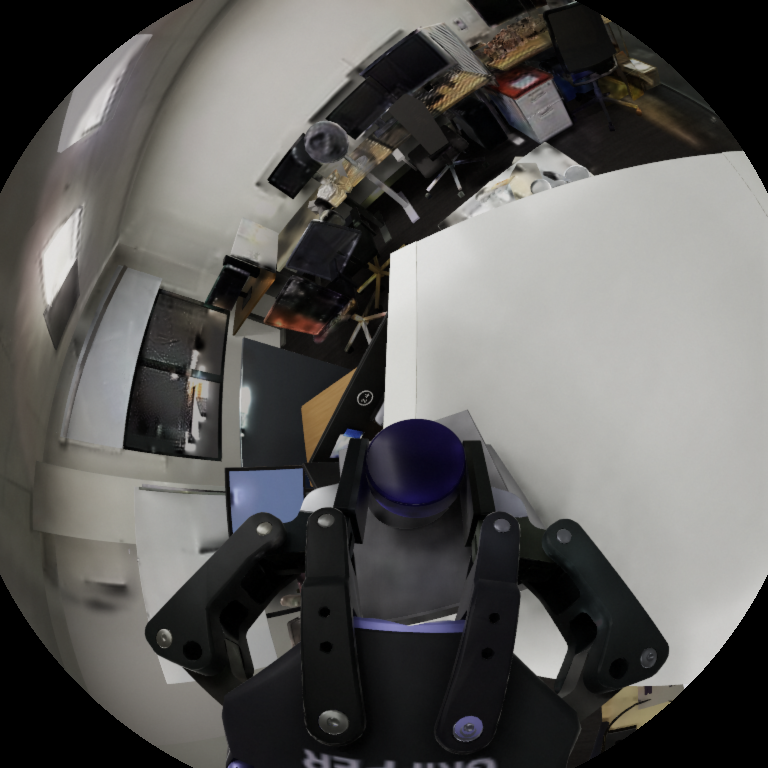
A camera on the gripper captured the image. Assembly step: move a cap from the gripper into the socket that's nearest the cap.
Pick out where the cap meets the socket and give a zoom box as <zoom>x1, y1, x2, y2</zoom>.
<zoom>280, 370, 510, 600</zoom>
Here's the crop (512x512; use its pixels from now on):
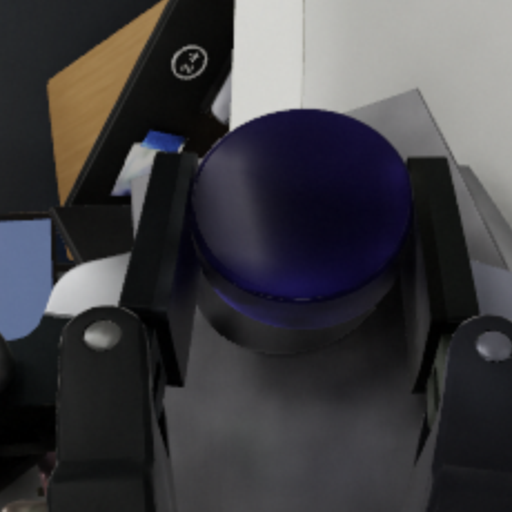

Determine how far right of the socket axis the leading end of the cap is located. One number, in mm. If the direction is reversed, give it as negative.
+4.1

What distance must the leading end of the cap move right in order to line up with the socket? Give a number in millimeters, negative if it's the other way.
-4.1

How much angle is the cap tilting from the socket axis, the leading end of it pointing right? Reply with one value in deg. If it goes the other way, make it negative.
-9

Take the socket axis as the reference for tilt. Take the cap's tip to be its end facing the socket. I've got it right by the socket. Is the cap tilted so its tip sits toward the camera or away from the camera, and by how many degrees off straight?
Tip away from the camera, 9°
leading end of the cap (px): [301, 233]
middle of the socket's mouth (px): [290, 259]
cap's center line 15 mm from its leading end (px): [302, 196]
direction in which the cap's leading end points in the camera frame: [0.08, 0.69, 0.72]
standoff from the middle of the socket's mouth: 8.9 mm
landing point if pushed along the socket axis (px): [309, 255]
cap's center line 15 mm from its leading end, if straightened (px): [285, 190]
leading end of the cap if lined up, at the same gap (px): [280, 238]
